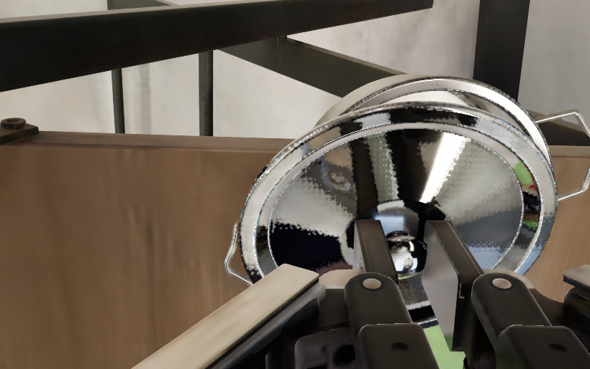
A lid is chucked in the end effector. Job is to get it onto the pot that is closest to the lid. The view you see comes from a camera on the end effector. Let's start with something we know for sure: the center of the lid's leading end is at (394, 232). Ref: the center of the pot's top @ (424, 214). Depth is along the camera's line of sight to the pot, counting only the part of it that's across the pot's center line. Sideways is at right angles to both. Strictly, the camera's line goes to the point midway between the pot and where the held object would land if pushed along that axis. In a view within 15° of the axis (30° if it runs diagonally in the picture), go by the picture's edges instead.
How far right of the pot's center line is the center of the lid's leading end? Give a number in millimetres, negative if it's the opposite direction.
-11.8
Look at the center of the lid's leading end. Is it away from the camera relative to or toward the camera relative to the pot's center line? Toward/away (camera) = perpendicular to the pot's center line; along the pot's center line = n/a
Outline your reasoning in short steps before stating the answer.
Leading end at (394, 232), pot at (424, 214)
Gap along the axis ≈ 22.8 mm
Pushed straight on, it lands at (375, 202)
Its miss has a component of 36.9 px toward the camera
Scale that way ≈ 2.42 px/mm
Offset = 36.9 / 2.42 = 15.2 mm
=> toward
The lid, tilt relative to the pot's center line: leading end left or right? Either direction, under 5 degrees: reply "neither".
right
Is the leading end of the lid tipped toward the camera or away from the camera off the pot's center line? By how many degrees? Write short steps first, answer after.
Leading end at (394, 232)
10 mm back along its center line: (400, 256)
If it were straight, that would be at (404, 248)
The difference has a component of 5.1 px away from the camera
At about 2.77 px/mm, that's 5.1 / 2.77 = 1.8 mm
Its back end leans asin(1.8 / 10) = 10° that way, so its leading end points toward the camera
=> toward, 10 degrees
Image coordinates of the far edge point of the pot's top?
(484, 302)
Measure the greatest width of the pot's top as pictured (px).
281 px
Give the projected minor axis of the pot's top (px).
235 px
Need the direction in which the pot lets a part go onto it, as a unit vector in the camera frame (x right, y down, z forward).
[-0.15, -0.41, 0.90]
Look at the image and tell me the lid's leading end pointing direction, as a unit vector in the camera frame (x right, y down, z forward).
[-0.05, -0.65, 0.76]
